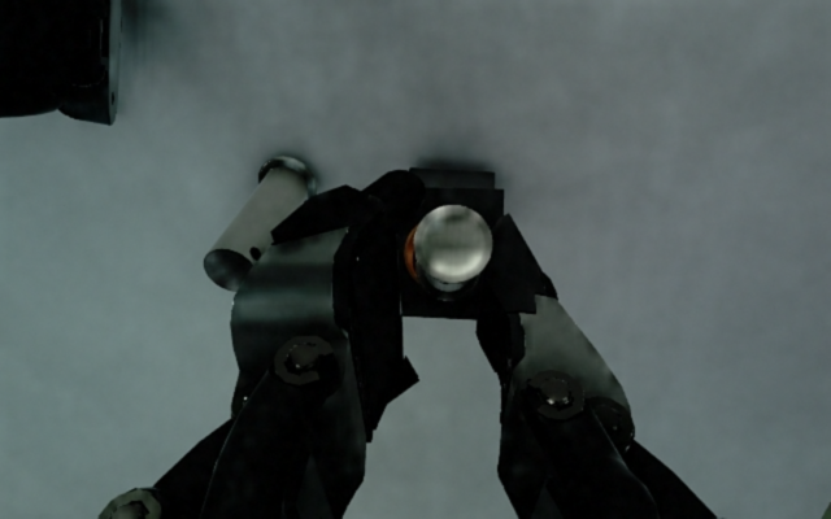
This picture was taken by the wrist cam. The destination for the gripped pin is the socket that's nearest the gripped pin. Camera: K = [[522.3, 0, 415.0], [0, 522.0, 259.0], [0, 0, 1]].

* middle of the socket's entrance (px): (442, 253)
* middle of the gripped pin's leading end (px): (448, 268)
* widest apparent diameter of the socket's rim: 71 px
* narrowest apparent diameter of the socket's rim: 70 px
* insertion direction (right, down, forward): [0.07, 0.09, 0.99]

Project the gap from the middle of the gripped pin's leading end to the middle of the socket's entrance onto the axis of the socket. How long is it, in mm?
Unclear when looking along the axis: roughly 0 to 10 mm. A side view would help.
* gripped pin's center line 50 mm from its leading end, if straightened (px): (447, 250)
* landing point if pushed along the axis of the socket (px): (448, 269)

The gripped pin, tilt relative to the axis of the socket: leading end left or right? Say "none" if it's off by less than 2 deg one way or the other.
none

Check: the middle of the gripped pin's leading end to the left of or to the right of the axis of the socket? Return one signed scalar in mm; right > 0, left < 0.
1.7

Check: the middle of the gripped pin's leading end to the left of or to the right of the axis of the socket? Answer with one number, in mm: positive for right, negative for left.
1.7

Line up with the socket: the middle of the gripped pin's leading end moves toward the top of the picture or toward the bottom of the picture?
up

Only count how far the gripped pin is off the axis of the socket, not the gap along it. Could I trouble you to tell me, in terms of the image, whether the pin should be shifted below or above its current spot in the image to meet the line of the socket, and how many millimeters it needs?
Above, 4.8 mm
